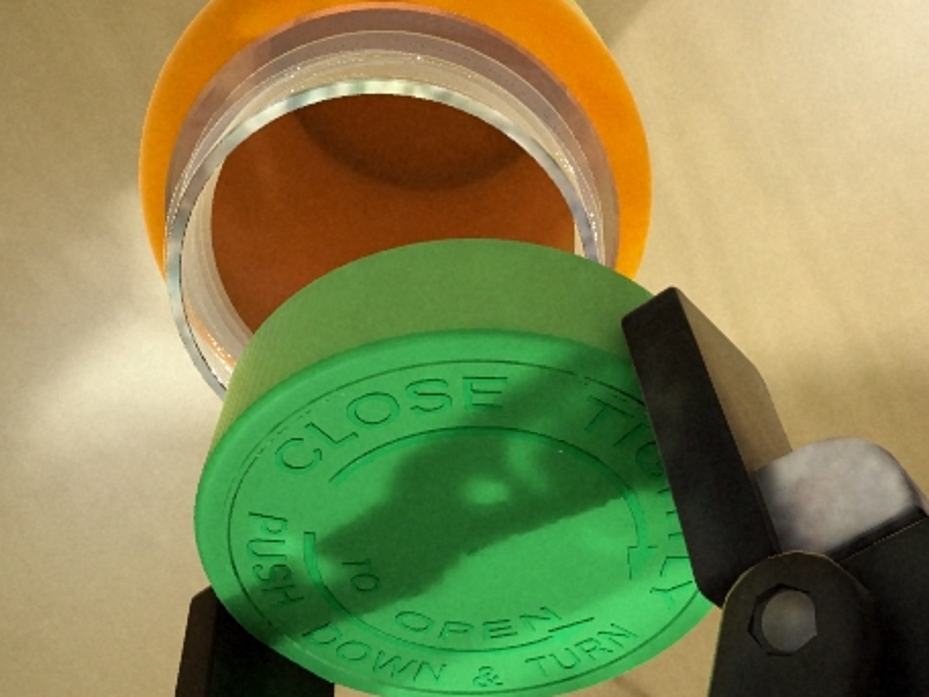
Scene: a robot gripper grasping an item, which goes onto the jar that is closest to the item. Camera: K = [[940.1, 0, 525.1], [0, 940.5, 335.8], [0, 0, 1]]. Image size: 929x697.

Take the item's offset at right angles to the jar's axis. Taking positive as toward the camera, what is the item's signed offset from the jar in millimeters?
-18.0 mm
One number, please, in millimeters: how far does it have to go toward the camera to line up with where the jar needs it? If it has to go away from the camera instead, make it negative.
+18.0 mm
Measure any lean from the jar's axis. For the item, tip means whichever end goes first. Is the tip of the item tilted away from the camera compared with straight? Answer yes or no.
no
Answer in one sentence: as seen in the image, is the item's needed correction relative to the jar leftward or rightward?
Its needed correction is leftward.
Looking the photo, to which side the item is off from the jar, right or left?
Right
